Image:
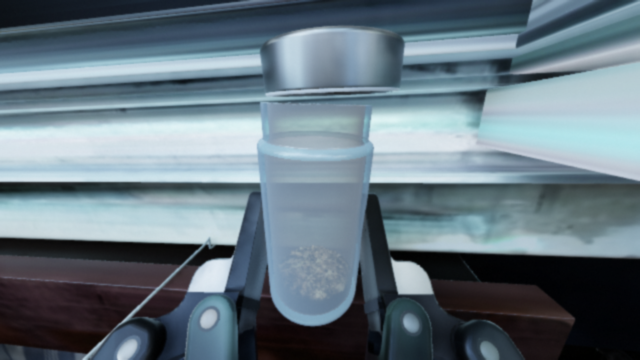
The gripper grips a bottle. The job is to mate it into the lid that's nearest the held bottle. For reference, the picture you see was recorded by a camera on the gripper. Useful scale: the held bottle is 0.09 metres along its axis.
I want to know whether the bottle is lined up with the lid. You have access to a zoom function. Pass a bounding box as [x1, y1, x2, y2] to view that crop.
[140, 10, 480, 350]
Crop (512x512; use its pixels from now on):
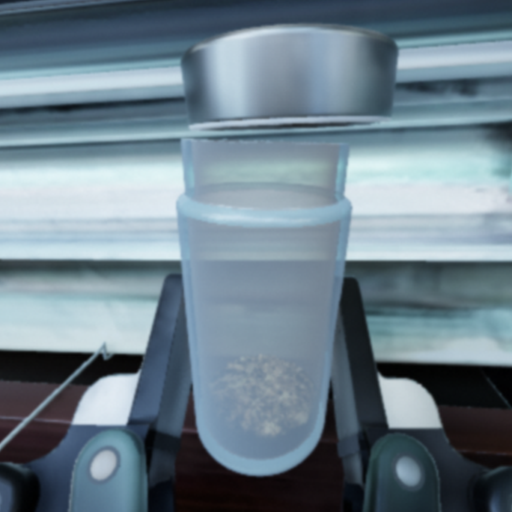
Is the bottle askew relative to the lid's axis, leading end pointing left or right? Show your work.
Leading end at [266, 141]
50 mm back along its center line: [263, 322]
If it were straight, that would be at [273, 321]
The difference has a component of 10.2 px left
At about 3.37 px/mm, that's 10.2 / 3.37 = 3.0 mm
Its back end leans asin(3.0 / 50) = 3° that way, so its leading end points right
=> Right
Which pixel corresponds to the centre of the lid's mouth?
[287, 126]
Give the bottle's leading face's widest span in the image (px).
169
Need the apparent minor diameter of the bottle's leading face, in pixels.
1
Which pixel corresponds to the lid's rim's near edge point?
[292, 121]
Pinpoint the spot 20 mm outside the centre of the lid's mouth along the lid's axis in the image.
[289, 211]
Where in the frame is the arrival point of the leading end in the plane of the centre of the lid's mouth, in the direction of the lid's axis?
[265, 127]
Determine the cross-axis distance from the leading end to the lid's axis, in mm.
5.2
